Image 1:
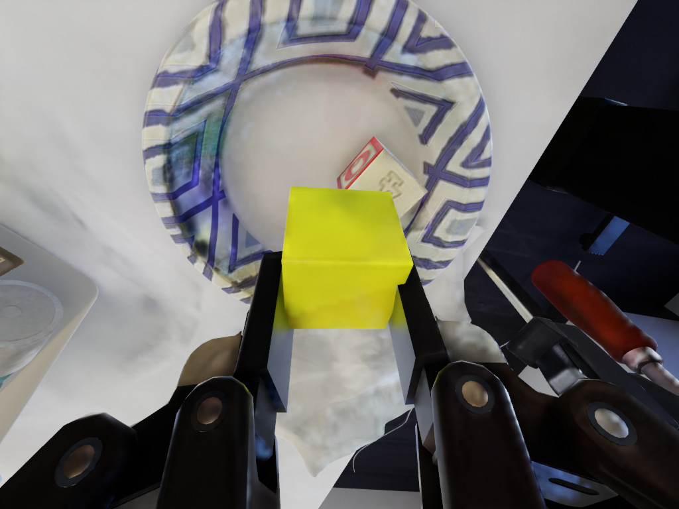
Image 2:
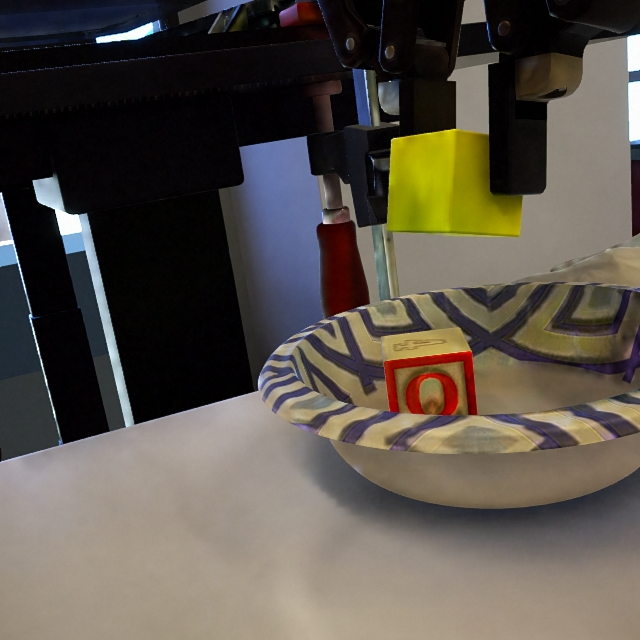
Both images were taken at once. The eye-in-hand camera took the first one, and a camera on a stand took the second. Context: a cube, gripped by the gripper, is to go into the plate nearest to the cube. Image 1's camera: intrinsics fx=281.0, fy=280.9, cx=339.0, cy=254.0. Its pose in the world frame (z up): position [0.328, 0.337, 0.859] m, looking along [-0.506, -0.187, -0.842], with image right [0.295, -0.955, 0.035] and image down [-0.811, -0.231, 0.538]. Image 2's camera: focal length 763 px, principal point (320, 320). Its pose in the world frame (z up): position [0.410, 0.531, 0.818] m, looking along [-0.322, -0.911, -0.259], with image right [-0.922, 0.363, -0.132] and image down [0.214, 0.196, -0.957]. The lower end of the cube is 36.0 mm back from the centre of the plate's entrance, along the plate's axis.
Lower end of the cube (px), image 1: (336, 226)
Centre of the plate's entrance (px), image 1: (322, 203)
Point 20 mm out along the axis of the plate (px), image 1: (322, 223)
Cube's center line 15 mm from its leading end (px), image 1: (339, 259)
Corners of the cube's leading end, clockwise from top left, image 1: (290, 184), (391, 190), (372, 258), (291, 255)
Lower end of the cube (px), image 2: (452, 234)
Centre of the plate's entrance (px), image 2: (487, 340)
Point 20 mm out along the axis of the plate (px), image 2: (482, 280)
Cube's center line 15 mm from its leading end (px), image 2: (454, 186)
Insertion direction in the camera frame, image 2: [0.13, 0.96, 0.26]
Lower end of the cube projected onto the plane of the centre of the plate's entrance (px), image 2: (461, 343)
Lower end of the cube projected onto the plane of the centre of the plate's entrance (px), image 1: (334, 189)

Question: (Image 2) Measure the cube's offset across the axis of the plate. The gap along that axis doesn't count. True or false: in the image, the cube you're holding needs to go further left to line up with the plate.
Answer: False

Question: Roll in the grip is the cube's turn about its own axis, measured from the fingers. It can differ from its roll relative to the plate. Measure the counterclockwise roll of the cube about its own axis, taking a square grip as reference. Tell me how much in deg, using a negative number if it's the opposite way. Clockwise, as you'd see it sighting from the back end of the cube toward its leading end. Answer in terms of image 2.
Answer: -8

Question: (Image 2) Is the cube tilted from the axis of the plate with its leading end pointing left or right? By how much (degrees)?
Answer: Left, 8°

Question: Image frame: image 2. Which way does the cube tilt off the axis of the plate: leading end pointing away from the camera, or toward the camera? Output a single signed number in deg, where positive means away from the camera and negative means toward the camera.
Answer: -11
